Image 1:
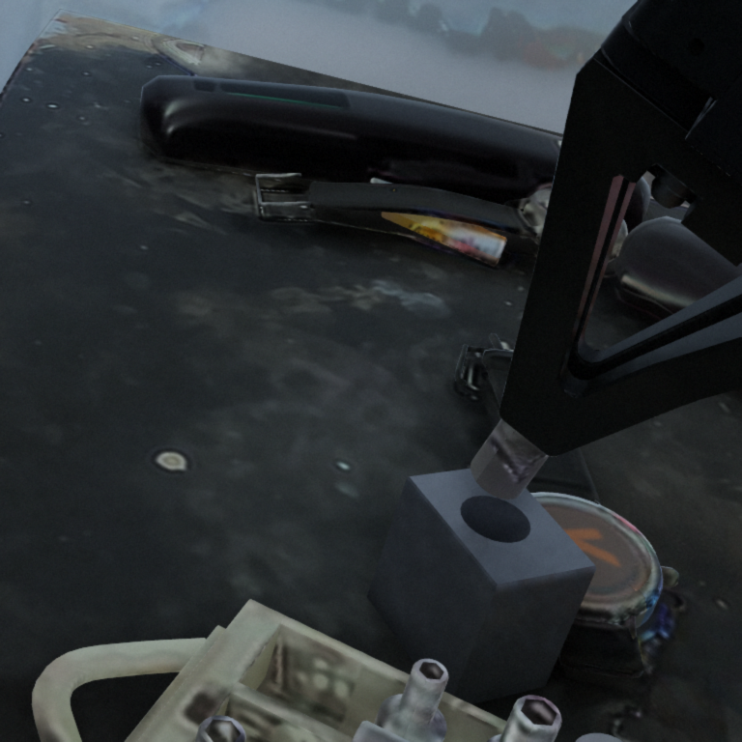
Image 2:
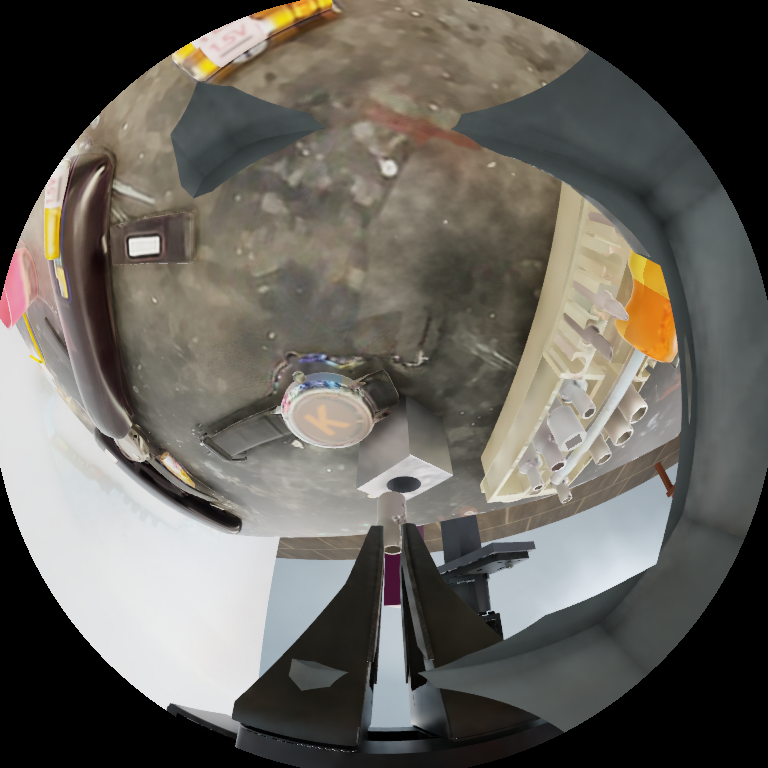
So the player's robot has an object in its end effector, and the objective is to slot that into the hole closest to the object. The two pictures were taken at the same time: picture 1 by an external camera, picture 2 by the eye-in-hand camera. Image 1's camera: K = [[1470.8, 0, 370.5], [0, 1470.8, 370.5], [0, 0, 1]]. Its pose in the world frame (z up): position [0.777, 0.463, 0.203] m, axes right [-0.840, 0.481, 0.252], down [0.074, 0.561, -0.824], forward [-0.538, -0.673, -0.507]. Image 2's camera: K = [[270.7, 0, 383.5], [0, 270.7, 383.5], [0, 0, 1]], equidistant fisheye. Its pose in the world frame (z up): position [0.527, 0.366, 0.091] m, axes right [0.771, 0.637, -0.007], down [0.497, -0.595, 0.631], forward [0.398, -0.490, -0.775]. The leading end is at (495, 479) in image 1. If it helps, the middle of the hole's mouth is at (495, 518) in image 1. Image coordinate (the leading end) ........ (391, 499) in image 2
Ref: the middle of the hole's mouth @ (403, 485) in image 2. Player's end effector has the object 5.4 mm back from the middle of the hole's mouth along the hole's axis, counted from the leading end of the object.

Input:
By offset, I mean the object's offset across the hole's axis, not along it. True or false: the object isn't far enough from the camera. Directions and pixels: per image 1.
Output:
False
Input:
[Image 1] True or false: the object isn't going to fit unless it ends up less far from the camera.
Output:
True
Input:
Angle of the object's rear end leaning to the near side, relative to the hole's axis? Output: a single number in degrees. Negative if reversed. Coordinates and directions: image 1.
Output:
1.1
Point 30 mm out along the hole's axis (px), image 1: (541, 397)
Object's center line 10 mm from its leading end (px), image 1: (519, 445)
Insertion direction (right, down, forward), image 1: [-0.25, 0.82, 0.51]
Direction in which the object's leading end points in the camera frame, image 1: [-0.45, 0.72, 0.53]
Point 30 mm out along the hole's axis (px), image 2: (406, 551)
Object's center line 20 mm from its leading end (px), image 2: (392, 538)
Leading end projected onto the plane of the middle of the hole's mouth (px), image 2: (391, 488)
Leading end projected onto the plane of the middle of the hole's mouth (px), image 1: (487, 499)
